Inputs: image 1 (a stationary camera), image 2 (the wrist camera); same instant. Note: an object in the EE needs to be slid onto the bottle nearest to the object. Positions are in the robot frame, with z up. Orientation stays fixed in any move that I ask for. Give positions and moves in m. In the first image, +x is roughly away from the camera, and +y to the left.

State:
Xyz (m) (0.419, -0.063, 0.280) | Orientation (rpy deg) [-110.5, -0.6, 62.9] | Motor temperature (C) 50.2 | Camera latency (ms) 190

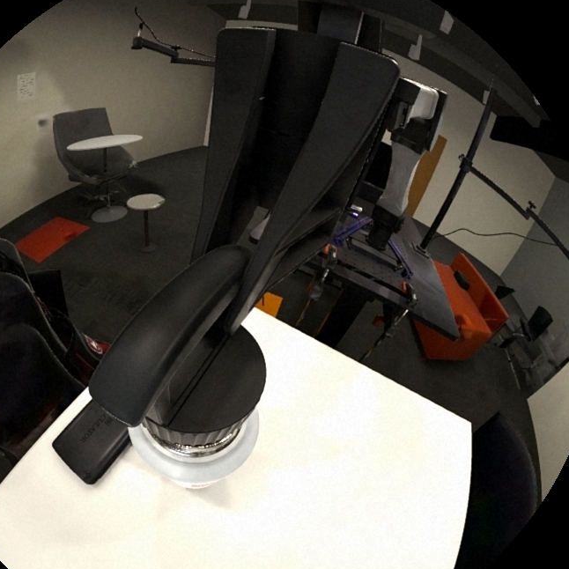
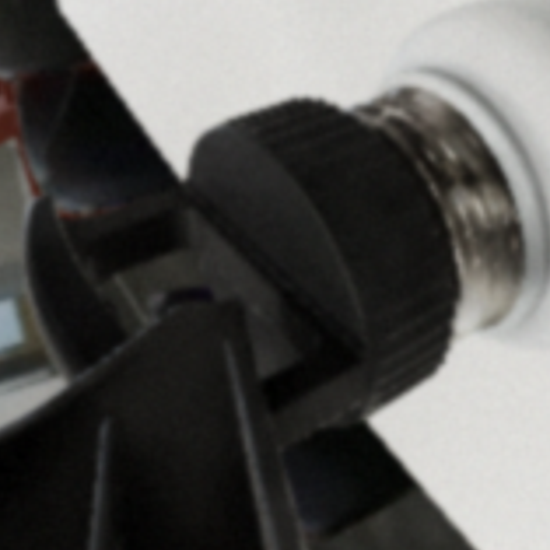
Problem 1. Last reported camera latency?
190 ms
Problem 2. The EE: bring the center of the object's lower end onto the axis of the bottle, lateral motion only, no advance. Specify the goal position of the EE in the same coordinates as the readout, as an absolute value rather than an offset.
(0.415, -0.065, 0.280)
